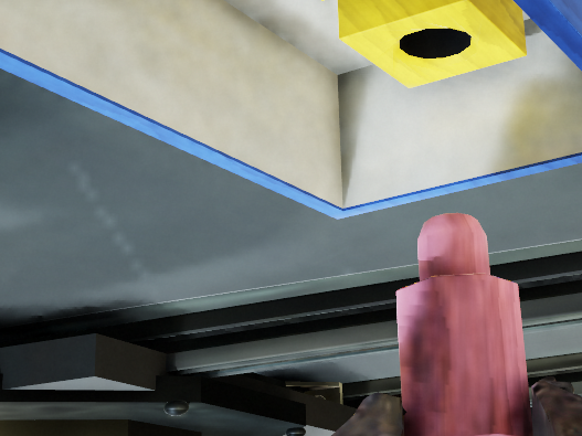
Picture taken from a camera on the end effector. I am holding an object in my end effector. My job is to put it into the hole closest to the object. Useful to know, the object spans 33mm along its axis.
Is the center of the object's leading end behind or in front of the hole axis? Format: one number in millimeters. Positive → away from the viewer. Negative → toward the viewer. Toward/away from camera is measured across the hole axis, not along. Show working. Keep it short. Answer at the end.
Leading end at (450, 222), hole at (435, 48)
Gap along the axis ≈ 29.2 mm
Pushed straight in, it lands at (437, 43)
Its miss has a component of 4.9 px toward the viewer
Scale that way ≈ 2.92 px/mm
Offset = 4.9 / 2.92 = 1.7 mm
Answer: -1.7

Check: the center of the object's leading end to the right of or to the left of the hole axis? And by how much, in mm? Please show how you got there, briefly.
Leading end at (450, 222), hole at (435, 48)
Gap along the axis ≈ 29.2 mm
Pushed straight in, it lands at (437, 43)
Its miss has a component of 1.8 px to the right
Scale that way ≈ 6.44 px/mm
Offset = 1.8 / 6.44 = 0.3 mm
Answer: right, 0.3 mm

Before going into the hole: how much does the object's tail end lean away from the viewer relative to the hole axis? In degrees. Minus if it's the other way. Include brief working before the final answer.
If it were straight, the object would be seen about 72° from end-on
It's seen about 68° from end-on
Its tail end leans 72 - 68 = 4° toward the viewer, so its leading end points away from the viewer
Answer: -4
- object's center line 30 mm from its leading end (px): (466, 426)
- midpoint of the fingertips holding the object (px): (465, 419)
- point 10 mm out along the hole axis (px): (440, 106)
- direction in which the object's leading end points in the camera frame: [-0.08, -0.92, 0.39]
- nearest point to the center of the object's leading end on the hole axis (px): (448, 226)
